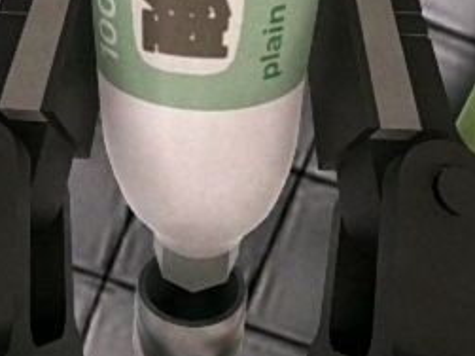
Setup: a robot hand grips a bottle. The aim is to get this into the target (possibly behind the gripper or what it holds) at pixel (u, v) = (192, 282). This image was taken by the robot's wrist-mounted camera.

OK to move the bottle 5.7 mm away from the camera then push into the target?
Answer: No. That move goes the wrong way. Tilt the bottle's tail end 16.7° away from the camera, pivoting on its leading end. Shift the bottle 5.7 mm toward the camera. Then guide it straight in.
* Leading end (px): (196, 251)
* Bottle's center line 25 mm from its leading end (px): (200, 171)
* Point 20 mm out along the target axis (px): (197, 200)
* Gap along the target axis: 3.8 mm
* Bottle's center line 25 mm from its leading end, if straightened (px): (202, 152)
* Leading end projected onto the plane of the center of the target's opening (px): (195, 265)
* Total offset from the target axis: 5.7 mm
